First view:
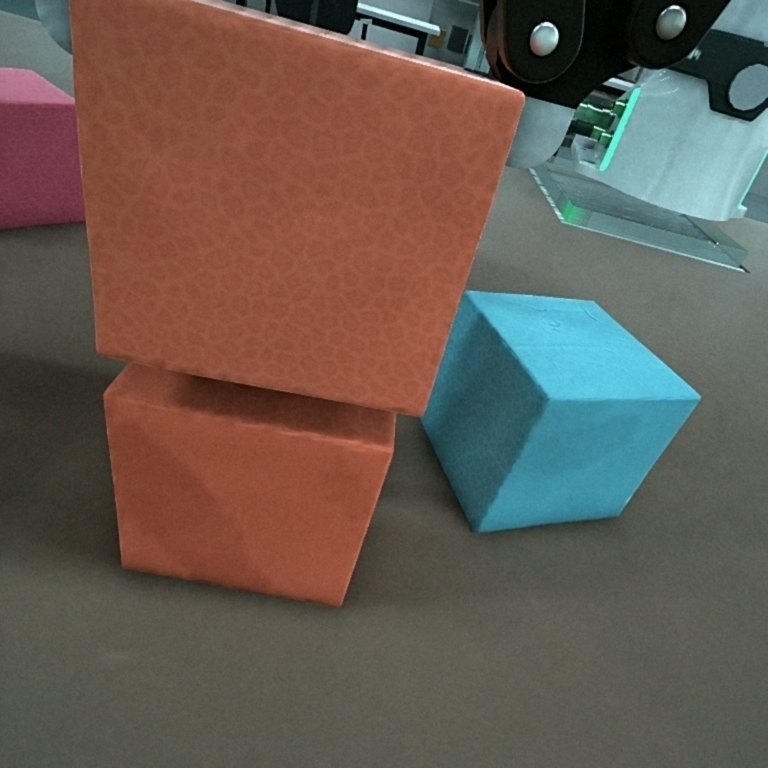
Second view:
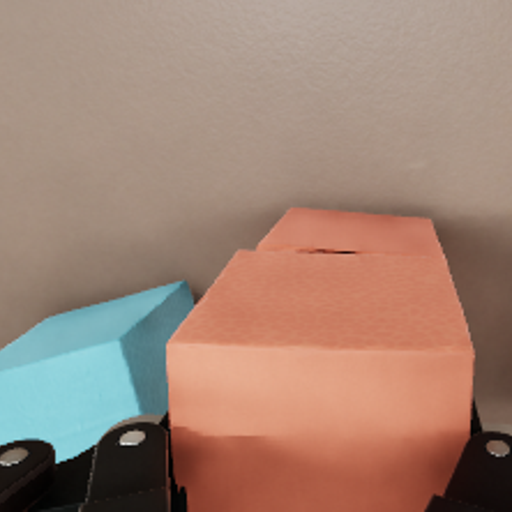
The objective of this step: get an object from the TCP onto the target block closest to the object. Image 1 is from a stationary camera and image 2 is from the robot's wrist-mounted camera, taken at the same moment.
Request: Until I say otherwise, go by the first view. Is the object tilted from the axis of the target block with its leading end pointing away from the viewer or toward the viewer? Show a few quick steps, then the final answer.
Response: Leading end at (284, 320)
50 mm back along its center line: (320, 82)
If it were straight, that would be at (320, 85)
The difference has a component of 2.8 px away from the viewer
At about 0.92 px/mm, that's 2.8 / 0.92 = 3.0 mm
Its tail end leans asin(3.0 / 50) = 3° that way, so its leading end points toward the viewer
=> Toward

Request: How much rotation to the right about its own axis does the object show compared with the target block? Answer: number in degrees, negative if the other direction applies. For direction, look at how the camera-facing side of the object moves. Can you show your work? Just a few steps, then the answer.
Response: Across its leading end, its midline runs from (147, 294) to (412, 345)
Matched to the target block, that would run from (151, 289) to (412, 350)
So it's rolled about 5° to the right
=> 5

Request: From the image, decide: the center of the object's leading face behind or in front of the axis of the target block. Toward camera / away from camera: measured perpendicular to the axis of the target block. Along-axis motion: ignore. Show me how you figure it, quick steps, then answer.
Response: The first view: leading end at (284, 320), target block at (285, 342)
The second view: leading end at (341, 345), target block at (342, 347)
Let g be the gap along the axis, d the offset away from the first view's camera, and s the offset to the right in the first view
s ≈ -0.9 mm
In the first view it looks 5.1 mm out along the axis: 0.83 g + 0.55 d = 5.1
In the second view it looks -0.6 mm out along the axis: 0.42 g + 0.88 d + 0.21 s = -0.6
Solving: g = 9.4 mm, d = -5.0 mm
=> In front

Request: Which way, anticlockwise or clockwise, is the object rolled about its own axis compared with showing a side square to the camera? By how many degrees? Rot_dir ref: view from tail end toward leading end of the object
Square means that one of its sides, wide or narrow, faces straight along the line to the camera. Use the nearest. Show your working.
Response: Across its leading end, its midline runs from (147, 294) to (412, 345)
Square to the camera, that would run from (145, 297) to (411, 342)
So it's rolled about 3° clockwise
=> Clockwise, 3°

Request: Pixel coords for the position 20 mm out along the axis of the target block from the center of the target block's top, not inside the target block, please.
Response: (296, 270)

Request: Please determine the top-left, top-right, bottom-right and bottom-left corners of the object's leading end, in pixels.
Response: (184, 248), (404, 294), (423, 420), (91, 362)

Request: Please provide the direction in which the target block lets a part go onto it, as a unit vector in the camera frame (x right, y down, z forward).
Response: [-0.23, 0.78, 0.58]

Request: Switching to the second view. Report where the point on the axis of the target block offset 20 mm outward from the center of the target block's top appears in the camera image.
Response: (335, 378)

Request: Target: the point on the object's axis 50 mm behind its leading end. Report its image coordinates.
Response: (321, 459)

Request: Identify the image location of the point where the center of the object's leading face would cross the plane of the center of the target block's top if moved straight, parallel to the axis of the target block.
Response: (344, 333)

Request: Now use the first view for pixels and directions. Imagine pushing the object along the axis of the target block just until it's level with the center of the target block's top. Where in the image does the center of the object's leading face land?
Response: (280, 353)

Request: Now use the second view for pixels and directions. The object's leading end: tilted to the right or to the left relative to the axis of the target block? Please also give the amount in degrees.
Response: Left, 1°

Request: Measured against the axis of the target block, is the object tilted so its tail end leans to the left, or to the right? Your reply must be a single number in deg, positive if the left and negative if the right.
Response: -1

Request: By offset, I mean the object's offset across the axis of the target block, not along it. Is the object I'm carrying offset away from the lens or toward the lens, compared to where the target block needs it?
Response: It's offset toward the lens.
